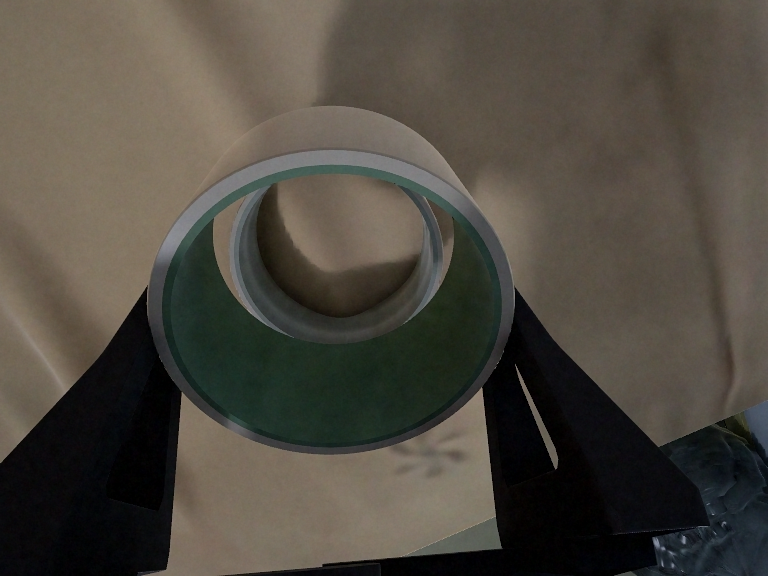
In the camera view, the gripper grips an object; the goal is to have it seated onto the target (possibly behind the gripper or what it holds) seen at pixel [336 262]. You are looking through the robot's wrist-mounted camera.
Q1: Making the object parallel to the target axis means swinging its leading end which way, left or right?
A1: right

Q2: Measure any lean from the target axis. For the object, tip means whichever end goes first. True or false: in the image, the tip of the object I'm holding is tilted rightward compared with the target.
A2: False

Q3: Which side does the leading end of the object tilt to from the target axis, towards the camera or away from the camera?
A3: towards

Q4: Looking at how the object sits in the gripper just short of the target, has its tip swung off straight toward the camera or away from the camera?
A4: Its tip has swung 7° toward the camera.

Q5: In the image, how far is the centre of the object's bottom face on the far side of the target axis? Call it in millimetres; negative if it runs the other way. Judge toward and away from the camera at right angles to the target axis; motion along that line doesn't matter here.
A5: -16.7
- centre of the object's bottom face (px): (336, 247)
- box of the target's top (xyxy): [227, 152, 442, 355]
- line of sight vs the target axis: 20°
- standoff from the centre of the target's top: 32.6 mm
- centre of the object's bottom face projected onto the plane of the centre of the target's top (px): (341, 221)
